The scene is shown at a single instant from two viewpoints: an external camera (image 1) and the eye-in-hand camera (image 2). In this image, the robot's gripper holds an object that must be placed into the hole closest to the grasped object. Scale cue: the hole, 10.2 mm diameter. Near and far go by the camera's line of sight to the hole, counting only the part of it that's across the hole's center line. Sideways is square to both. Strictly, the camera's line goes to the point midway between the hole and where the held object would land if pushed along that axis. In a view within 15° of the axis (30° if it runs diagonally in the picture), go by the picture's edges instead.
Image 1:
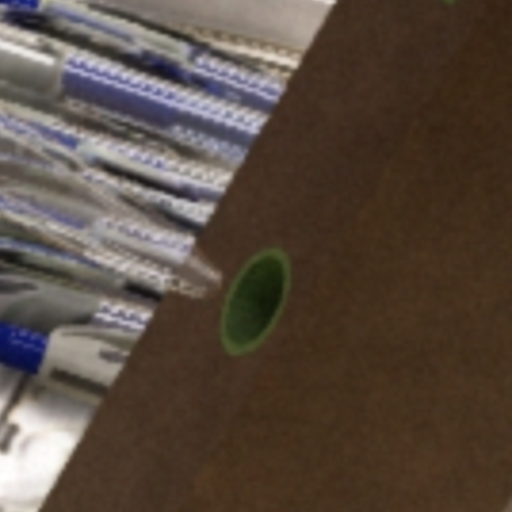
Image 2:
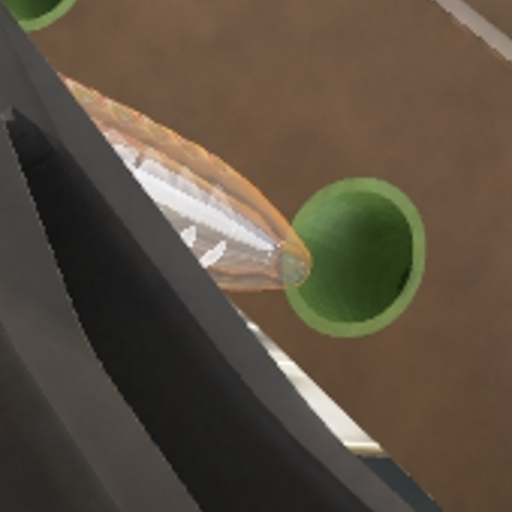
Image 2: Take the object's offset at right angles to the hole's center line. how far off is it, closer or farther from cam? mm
farther, 0.6 mm

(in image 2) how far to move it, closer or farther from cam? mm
closer, 0.6 mm

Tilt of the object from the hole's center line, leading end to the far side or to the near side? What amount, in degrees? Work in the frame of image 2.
Far side, 4°

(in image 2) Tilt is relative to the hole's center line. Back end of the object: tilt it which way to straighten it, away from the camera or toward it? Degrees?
Away from the camera, 4°

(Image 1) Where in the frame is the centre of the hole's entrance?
(254, 301)

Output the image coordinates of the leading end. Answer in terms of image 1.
(211, 285)

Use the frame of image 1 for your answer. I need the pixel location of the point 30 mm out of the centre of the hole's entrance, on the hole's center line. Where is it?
(19, 188)

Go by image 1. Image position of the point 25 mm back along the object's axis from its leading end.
(18, 171)

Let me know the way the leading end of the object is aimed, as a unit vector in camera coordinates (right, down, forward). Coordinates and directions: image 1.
[0.77, 0.36, 0.53]

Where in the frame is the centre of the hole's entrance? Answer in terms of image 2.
(352, 256)

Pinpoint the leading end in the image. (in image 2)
(289, 264)

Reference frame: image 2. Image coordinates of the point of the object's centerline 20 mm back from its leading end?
(165, 206)

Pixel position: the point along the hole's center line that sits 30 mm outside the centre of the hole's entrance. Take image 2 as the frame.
(141, 160)

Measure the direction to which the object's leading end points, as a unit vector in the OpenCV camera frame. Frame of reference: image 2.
[0.44, 0.30, 0.84]

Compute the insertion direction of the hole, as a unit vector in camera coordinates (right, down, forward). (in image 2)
[0.51, 0.31, 0.80]

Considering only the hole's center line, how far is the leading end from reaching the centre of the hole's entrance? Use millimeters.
6.8 mm

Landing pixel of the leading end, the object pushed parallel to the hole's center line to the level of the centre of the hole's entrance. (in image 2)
(333, 283)

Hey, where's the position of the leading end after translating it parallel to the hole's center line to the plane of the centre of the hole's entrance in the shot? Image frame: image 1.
(263, 309)

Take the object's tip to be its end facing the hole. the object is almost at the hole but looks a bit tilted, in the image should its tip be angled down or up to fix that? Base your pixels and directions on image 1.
its tip should be angled up.

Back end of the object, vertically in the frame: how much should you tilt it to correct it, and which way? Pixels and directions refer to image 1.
4°, down
